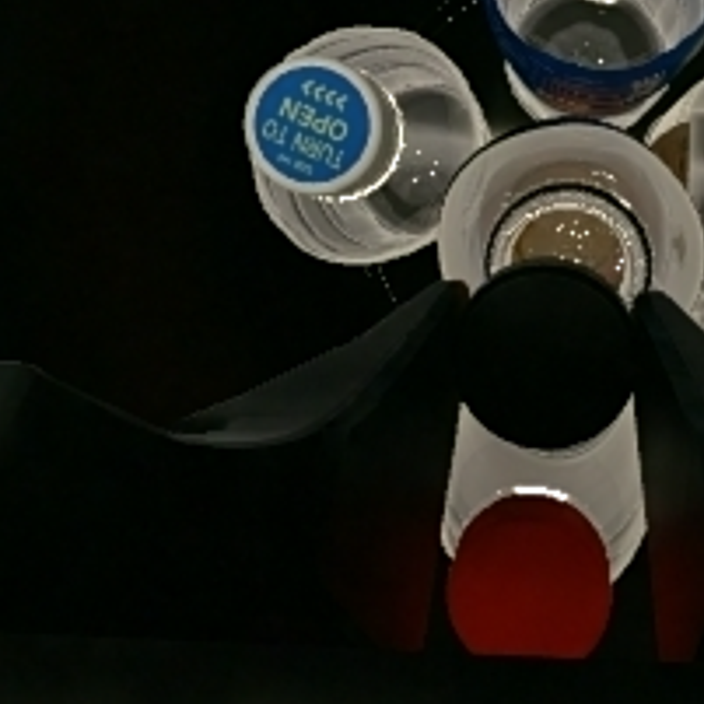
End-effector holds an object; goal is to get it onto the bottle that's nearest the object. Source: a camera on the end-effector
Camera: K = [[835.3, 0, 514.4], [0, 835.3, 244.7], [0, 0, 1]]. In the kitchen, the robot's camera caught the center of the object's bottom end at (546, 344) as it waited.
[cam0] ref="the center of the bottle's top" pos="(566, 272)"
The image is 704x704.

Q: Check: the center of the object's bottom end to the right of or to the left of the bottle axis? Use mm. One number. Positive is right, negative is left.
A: -3
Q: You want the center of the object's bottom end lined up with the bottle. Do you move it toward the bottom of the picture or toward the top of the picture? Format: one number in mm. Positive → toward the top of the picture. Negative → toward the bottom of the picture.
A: 12
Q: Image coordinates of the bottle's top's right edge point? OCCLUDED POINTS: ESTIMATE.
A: (640, 273)
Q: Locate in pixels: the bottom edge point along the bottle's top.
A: (566, 345)
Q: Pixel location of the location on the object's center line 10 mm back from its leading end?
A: (544, 358)
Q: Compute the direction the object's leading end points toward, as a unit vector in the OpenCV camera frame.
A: [0.07, -0.09, 0.99]
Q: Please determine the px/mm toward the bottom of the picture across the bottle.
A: 5.9
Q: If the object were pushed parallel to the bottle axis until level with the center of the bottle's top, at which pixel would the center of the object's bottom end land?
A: (546, 343)
